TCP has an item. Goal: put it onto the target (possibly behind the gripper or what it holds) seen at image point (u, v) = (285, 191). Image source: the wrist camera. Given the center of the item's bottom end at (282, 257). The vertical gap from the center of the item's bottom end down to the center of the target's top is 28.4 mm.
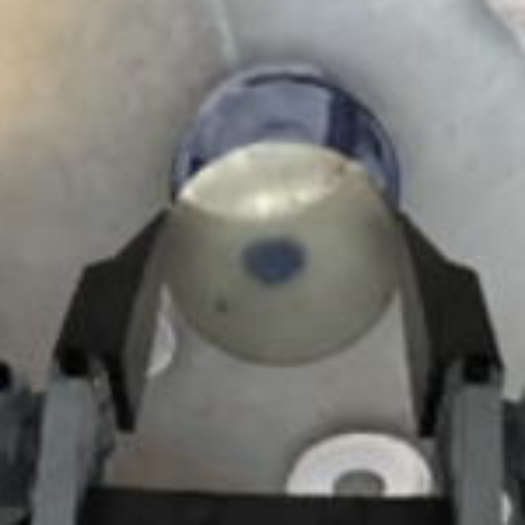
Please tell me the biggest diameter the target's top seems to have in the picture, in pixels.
232 px
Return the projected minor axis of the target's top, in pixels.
215 px
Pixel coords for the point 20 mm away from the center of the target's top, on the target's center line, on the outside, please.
(284, 220)
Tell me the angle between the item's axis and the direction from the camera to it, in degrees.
22 degrees
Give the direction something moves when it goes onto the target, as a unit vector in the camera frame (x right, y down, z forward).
[0.10, -0.36, 0.93]
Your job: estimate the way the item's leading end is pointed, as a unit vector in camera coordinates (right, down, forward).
[0.11, -0.31, 0.95]
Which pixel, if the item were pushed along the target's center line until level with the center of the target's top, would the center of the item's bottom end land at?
(283, 212)
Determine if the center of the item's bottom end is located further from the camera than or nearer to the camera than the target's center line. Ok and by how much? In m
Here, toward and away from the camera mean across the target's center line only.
Further, 0.0060 m
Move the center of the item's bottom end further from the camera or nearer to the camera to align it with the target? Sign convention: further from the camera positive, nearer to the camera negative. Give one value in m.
-0.0060
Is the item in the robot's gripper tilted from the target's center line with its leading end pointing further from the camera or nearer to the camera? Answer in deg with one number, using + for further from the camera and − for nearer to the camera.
4
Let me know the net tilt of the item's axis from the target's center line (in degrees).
4 degrees
